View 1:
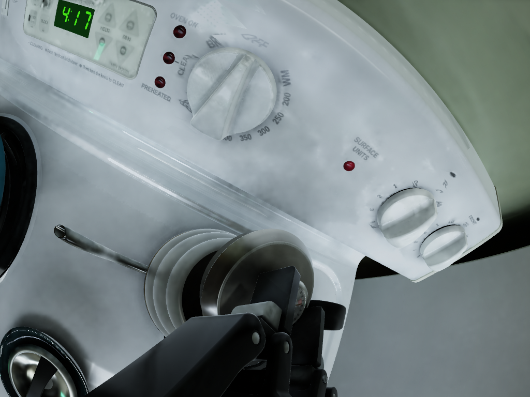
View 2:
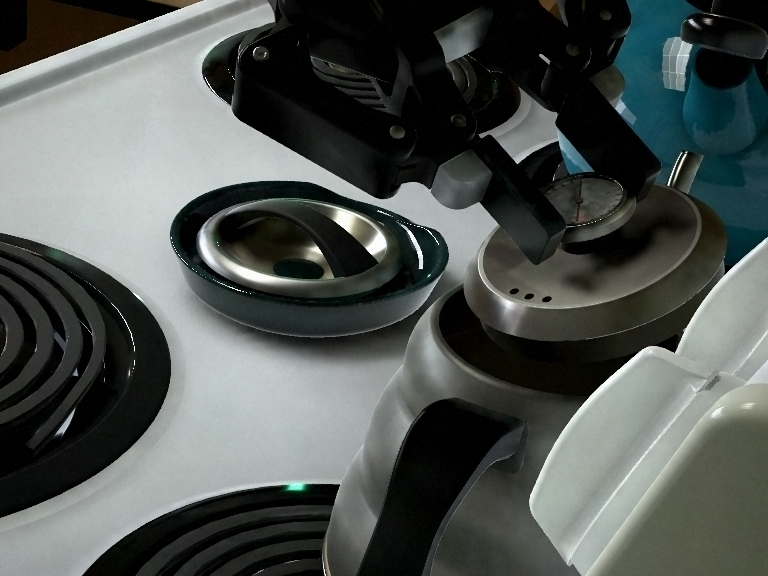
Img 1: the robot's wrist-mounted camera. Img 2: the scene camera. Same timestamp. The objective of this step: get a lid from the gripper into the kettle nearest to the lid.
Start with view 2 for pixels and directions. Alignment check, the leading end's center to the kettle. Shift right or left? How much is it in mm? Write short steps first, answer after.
Leading end at (599, 286), kettle at (559, 333)
Gap along the axis ≈ 22.7 mm
Pushed straight in, it lands at (588, 348)
Its miss has a component of 31.3 px right
Scale that way ≈ 3.13 px/mm
Offset = 31.3 / 3.13 = 10.0 mm
Final answer: left, 10.0 mm
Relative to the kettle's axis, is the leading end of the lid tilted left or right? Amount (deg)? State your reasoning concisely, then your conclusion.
Leading end at (599, 286)
30 mm back along its center line: (580, 206)
If it were straight, that would be at (615, 200)
The difference has a component of 33.7 px left
At about 3.3 px/mm, that's 33.7 / 3.3 = 10.2 mm
Its back end leans asin(10.2 / 30) = 20° that way, so its leading end points right
Final answer: right, 20°
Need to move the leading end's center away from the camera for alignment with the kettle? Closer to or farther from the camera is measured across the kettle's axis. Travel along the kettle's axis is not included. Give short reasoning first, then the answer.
View 2: leading end at (599, 286), kettle at (559, 333)
View 1: leading end at (256, 287), kettle at (235, 300)
Let g be the gap along the axis, d the offset away from view 2's camera, and s the offset to the right in view 2
s ≈ 10.0 mm
In view 2 it looks 16.5 mm out along the axis: 0.87 g + 0.49 d - 0.01 s = 16.5
In view 1 it looks 11.0 mm out along the axis: 0.33 g - 0.9 d - 0.27 s = 11.0
Solving: g = 22.9 mm, d = -6.8 mm
Final answer: yes
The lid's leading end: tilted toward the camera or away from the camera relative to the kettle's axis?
away
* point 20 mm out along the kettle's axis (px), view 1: (245, 302)
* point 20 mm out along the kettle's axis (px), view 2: (568, 279)
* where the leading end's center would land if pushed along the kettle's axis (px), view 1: (244, 286)
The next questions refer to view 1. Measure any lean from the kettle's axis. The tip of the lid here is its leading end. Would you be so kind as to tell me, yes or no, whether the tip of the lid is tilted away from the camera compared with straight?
No
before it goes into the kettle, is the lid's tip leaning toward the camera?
yes
